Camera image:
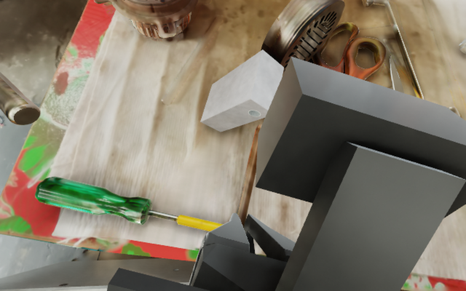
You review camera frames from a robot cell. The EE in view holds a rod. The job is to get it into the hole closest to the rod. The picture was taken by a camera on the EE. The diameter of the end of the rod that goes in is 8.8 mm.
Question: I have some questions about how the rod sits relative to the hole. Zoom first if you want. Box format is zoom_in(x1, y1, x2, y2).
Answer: zoom_in(200, 70, 300, 170)
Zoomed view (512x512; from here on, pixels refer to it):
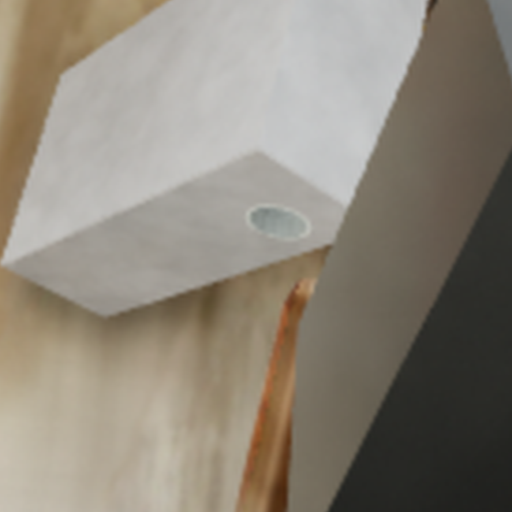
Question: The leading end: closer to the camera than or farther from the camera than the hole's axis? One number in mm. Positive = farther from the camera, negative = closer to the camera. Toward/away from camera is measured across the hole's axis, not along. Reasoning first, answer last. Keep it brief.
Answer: Leading end at [312, 287], hole at [278, 222]
Gap along the axis ≈ 9.9 mm
Pushed straight in, it lands at [323, 237]
Its miss has a component of 5.0 px farther from the camera
Scale that way ≈ 2.63 px/mm
Offset = 5.0 / 2.63 = 1.9 mm
Final answer: 1.9
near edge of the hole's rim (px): [280, 208]
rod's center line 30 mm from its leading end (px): [276, 446]
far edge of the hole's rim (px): [275, 236]
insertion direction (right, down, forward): [0.23, -0.92, 0.31]
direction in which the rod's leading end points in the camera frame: [0.24, -0.92, 0.32]
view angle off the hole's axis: 62°
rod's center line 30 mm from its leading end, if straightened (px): [277, 447]
